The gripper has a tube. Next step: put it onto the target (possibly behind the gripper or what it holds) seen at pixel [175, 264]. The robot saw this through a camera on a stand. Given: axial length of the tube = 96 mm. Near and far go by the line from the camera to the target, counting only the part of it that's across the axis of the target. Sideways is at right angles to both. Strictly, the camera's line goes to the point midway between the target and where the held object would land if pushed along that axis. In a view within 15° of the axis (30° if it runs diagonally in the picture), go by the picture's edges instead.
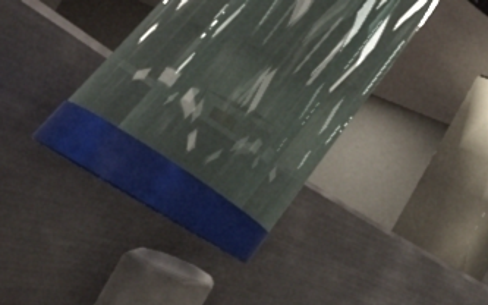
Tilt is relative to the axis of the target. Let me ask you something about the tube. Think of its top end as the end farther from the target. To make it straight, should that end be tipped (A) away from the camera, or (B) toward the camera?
B
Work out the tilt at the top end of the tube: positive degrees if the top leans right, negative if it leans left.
+7°
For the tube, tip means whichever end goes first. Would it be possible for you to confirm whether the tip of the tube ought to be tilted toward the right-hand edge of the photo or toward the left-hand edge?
It ought to be tilted toward the right-hand edge.
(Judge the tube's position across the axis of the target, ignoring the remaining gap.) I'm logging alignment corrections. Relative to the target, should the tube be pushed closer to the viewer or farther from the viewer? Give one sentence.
It should be pushed farther from the viewer.
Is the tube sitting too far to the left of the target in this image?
Yes
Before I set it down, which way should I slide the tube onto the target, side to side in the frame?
Right
